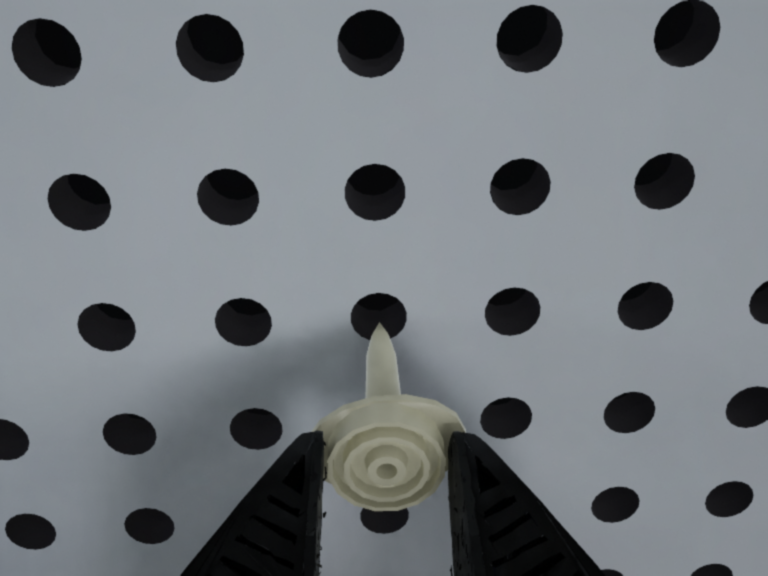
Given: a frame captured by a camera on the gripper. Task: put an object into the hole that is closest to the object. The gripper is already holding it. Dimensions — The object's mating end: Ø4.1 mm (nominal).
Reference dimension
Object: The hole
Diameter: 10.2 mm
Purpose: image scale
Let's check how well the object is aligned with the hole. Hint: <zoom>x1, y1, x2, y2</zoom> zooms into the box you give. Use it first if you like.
<zoom>320, 270, 520, 470</zoom>
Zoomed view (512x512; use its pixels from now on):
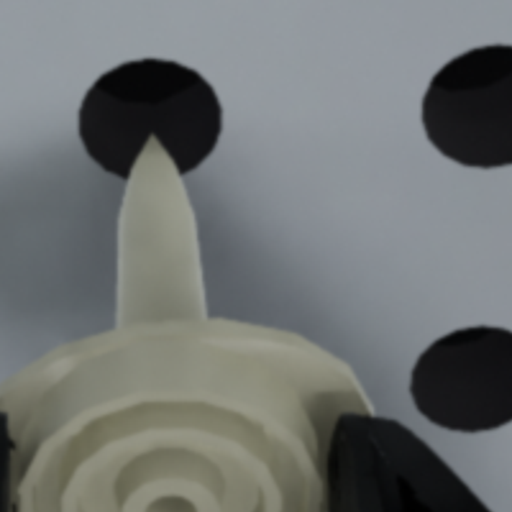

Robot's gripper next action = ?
It's lined up and straight, so push it straight in.

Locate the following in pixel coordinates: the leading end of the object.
[152, 133]

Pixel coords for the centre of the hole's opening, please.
[150, 121]

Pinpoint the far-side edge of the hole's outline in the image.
[154, 182]

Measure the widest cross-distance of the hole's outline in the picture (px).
144

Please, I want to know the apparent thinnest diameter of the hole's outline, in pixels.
122

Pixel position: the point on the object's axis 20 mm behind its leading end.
[160, 307]

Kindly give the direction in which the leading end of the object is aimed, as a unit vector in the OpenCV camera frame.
[-0.03, -0.51, 0.86]

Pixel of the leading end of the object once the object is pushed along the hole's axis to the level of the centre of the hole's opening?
[151, 124]
